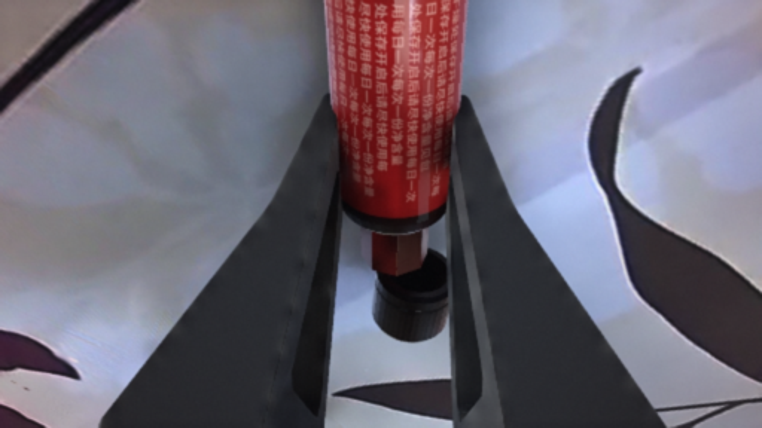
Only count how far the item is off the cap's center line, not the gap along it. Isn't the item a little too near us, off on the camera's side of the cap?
Yes

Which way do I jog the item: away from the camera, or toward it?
away

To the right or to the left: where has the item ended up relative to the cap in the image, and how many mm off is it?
To the left, 6.2 mm

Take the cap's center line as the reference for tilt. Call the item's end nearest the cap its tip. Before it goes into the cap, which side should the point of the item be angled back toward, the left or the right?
It should be angled back toward the left.

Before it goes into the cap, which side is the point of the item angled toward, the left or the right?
It's angled toward the right.

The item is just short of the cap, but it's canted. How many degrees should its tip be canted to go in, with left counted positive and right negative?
+7°
